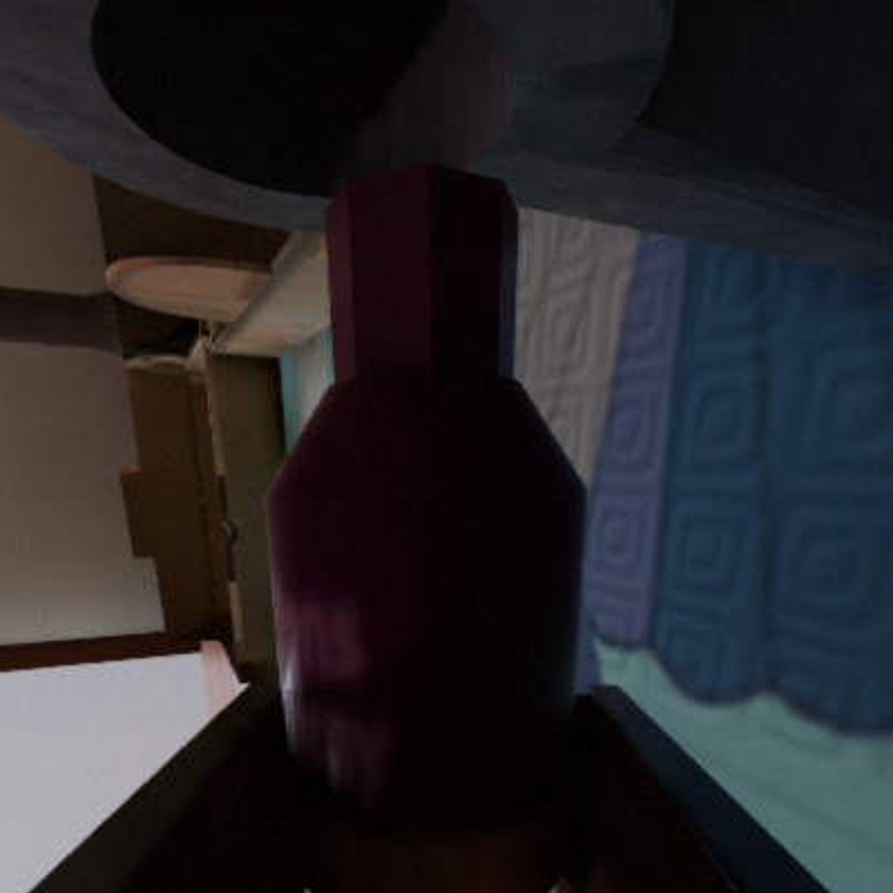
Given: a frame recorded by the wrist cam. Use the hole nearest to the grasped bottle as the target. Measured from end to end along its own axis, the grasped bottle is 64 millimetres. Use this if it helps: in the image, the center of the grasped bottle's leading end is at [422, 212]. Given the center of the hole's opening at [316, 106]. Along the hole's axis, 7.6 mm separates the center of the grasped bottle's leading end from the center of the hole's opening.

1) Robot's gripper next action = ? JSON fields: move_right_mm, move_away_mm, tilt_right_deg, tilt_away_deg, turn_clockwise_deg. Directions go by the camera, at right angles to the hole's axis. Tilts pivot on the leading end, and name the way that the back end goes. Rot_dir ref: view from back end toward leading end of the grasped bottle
{"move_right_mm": -8.5, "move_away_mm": 2.8, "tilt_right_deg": -1, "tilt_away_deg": 1, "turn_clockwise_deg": 0}

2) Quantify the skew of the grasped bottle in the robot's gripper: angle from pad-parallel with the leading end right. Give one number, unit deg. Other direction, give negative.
-2
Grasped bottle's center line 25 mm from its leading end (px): [427, 529]
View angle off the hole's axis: 66°
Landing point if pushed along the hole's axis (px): [422, 91]
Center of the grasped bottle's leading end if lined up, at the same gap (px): [321, 222]
